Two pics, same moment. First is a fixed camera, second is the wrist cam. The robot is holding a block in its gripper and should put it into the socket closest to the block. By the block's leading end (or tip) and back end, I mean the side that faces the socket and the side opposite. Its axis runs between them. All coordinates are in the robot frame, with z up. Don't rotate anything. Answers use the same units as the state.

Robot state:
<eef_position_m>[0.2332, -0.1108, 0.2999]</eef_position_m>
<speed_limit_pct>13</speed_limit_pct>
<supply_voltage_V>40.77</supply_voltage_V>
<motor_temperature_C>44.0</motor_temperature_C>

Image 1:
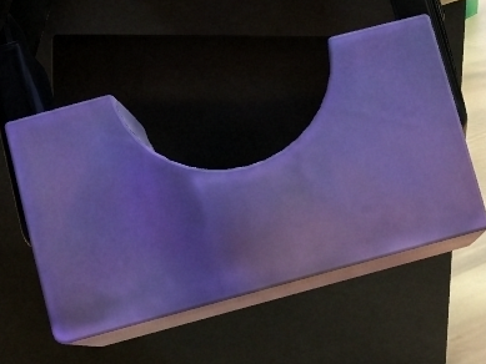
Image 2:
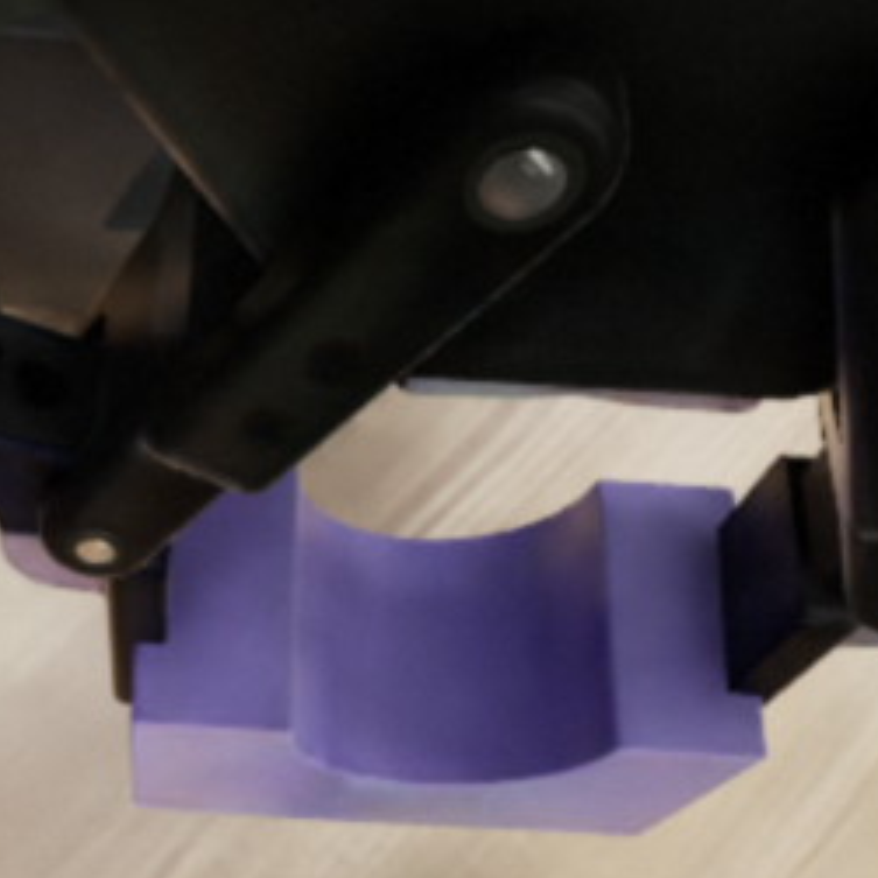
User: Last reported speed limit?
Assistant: 13%

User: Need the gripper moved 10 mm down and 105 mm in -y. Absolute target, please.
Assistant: [0.2332, -0.2158, 0.2899]
